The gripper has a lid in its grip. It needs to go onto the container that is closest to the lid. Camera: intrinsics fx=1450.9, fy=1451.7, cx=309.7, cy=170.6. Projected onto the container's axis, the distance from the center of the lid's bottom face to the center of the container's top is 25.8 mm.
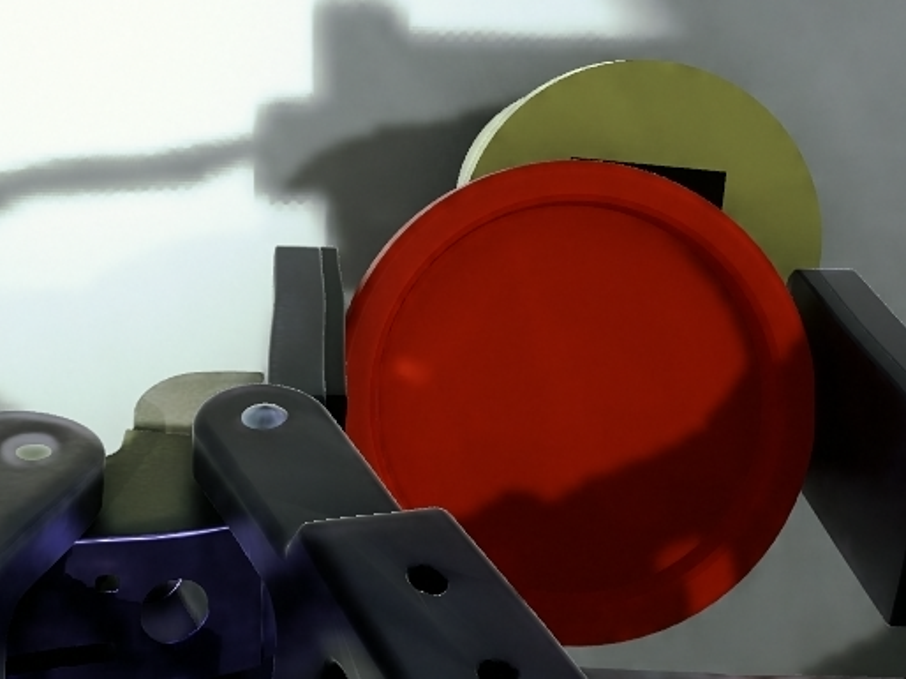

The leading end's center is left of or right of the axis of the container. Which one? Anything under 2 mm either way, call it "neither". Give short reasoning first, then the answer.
Leading end at (563, 394), container at (639, 241)
Gap along the axis ≈ 25.8 mm
Pushed straight on, it lands at (530, 348)
Its miss has a component of 107.6 px left
Scale that way ≈ 7.95 px/mm
Offset = 107.6 / 7.95 = 13.5 mm
Answer: left
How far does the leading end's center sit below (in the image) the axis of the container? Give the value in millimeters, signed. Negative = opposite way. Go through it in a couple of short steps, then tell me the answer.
Leading end at (563, 394), container at (639, 241)
Gap along the axis ≈ 25.8 mm
Pushed straight on, it lands at (530, 348)
Its miss has a component of 106.6 px down in the image
Scale that way ≈ 7.86 px/mm
Offset = 106.6 / 7.86 = 13.6 mm
Answer: 13.6
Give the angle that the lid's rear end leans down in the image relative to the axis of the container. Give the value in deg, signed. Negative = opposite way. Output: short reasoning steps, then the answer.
Leading end at (563, 394)
10 mm back along its center line: (583, 405)
If it were straight, that would be at (579, 416)
The difference has a component of 10.6 px up in the image
At about 9.67 px/mm, that's 10.6 / 9.67 = 1.1 mm
Its rear end leans asin(1.1 / 10) = 6° that way, so its leading end points down in the image
Answer: -6
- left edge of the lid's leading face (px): (331, 394)
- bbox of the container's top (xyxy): [457, 59, 822, 421]
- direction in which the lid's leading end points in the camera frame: [-0.03, 0.04, 1.00]
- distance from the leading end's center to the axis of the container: 19.2 mm
